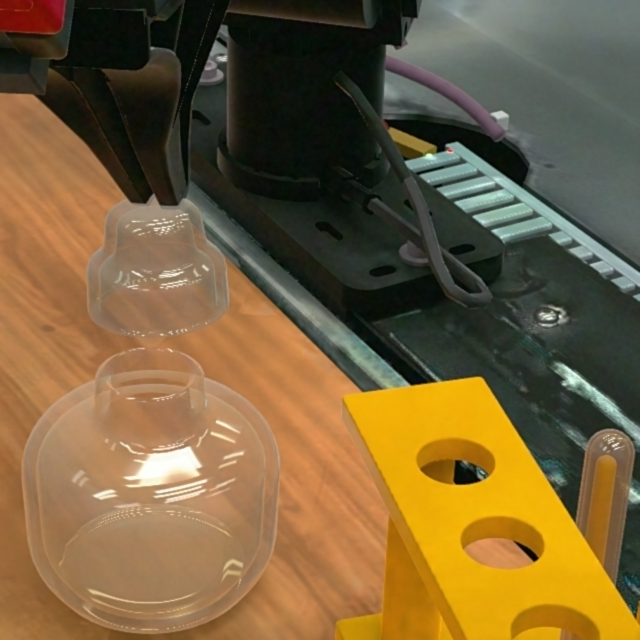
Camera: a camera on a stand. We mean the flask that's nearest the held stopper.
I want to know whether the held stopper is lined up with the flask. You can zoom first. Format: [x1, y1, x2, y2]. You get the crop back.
[0, 160, 340, 500]
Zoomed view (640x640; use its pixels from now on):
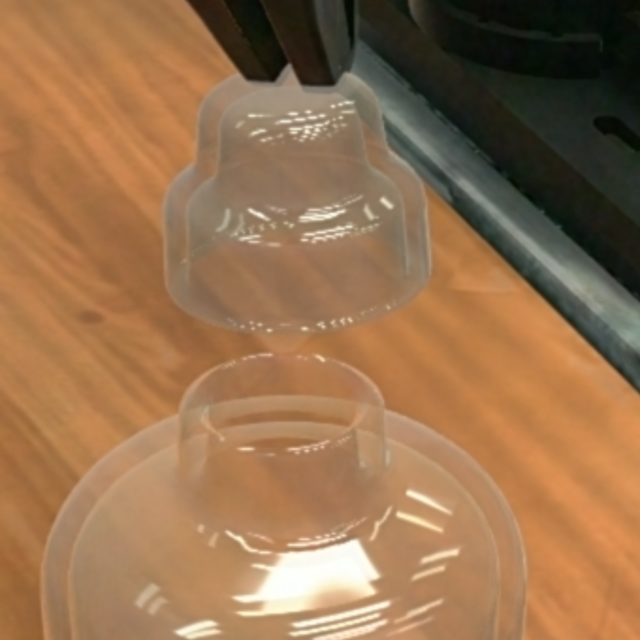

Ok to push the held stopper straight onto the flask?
No. Tilt the held stopper's back end 2 degrees right and 6 degrees towards the camera, pivoting on its lower end. Shift the held stopper 2.8 mm left. Then push it straight on.
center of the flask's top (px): (281, 400)
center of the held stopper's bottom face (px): (299, 278)
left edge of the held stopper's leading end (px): (165, 285)
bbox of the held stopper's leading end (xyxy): [166, 223, 431, 338]
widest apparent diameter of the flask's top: 197 px
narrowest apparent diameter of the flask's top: 108 px
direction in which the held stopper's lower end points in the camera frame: [0.02, 0.90, 0.44]

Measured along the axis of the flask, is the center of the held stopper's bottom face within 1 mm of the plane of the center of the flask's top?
no
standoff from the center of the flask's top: 20.9 mm
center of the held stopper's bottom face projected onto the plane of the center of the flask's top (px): (300, 397)
